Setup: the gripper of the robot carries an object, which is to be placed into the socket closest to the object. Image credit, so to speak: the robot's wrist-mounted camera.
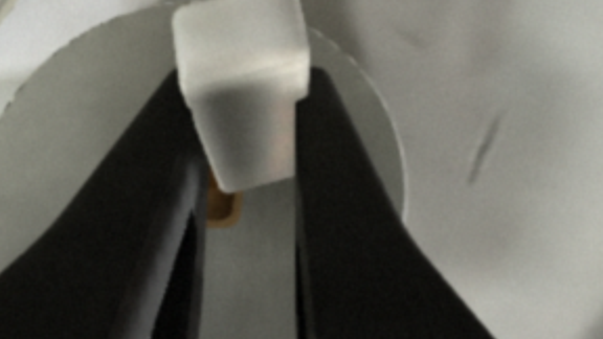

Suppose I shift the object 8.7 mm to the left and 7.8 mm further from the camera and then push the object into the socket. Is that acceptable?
Not yet. Turn the object 12.7° clockwise, as seen from its rear end. Then make that move, and push it straight in.
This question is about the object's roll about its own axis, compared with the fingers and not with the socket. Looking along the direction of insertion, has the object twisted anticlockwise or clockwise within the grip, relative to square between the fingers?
anticlockwise
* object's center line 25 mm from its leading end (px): (235, 39)
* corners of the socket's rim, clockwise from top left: (145, 140), (238, 142), (232, 222), (135, 219)
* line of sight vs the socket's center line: 24.2°
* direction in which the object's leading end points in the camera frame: [0.06, 0.57, 0.82]
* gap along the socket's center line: 20.3 mm
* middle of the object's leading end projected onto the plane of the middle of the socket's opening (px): (263, 217)
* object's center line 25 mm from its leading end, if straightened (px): (237, 40)
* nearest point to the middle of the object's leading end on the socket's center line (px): (168, 111)
